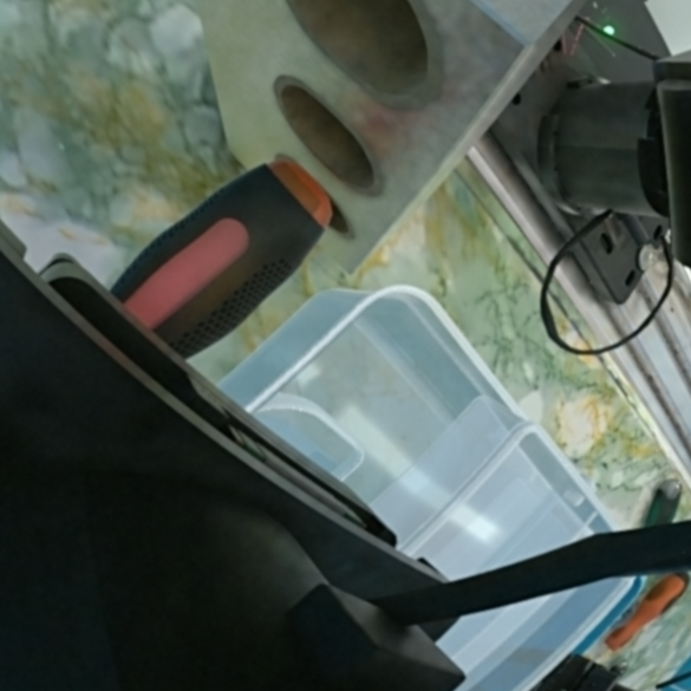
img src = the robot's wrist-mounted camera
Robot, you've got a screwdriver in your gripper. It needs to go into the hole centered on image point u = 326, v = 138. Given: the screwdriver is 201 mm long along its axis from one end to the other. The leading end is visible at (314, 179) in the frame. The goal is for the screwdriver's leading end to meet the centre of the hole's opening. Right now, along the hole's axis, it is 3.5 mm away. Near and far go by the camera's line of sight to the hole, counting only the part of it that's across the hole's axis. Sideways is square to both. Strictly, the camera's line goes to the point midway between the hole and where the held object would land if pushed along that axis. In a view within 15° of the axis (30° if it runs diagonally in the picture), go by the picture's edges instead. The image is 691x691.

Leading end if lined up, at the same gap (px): (314, 148)
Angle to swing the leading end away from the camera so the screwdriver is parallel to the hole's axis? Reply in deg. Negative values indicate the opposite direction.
12
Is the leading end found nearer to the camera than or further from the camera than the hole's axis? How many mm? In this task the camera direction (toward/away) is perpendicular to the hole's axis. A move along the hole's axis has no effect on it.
Further, 18.3 mm
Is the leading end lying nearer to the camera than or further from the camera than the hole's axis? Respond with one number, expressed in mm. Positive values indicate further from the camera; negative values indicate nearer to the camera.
18.3
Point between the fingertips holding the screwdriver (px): (72, 375)
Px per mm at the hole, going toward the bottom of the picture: 4.5
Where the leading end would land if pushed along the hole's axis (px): (325, 170)
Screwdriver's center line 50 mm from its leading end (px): (166, 307)
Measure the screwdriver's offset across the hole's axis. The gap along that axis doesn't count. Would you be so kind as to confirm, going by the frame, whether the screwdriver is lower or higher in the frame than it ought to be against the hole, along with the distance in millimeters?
Lower, 5.4 mm
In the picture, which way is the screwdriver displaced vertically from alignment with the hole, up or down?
Down
